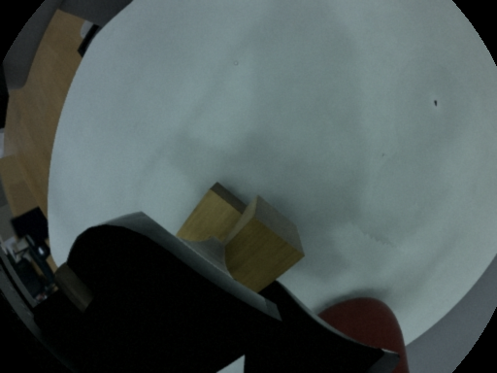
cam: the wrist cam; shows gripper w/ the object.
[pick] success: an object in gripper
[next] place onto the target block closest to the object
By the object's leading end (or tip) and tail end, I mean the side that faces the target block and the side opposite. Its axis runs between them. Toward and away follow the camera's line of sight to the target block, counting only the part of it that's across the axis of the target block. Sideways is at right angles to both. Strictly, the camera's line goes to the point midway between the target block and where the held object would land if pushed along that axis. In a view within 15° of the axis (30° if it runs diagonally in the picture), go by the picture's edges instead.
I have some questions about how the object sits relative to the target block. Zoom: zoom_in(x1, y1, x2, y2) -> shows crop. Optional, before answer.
zoom_in(80, 63, 390, 373)
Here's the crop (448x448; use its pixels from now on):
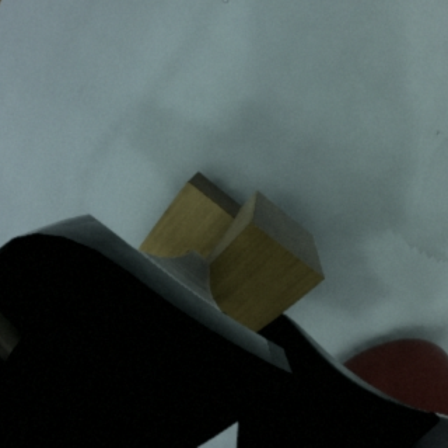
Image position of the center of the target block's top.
[176, 250]
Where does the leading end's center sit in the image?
[238, 263]
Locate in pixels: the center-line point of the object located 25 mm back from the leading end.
[229, 303]
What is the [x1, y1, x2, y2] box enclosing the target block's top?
[124, 179, 245, 302]
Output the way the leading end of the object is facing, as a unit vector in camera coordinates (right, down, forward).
[0.10, -0.27, 0.96]
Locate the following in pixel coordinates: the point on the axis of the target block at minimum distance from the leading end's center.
[176, 251]
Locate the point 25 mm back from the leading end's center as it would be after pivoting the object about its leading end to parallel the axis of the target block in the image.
[227, 304]
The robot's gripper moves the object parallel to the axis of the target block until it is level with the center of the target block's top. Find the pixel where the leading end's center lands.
[238, 261]
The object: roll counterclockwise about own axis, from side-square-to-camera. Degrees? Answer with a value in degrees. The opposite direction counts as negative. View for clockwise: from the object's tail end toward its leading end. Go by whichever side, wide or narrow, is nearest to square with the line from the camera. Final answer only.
-28
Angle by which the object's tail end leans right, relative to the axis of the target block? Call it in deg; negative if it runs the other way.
1
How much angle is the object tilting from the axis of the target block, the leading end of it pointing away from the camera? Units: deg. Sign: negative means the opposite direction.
1
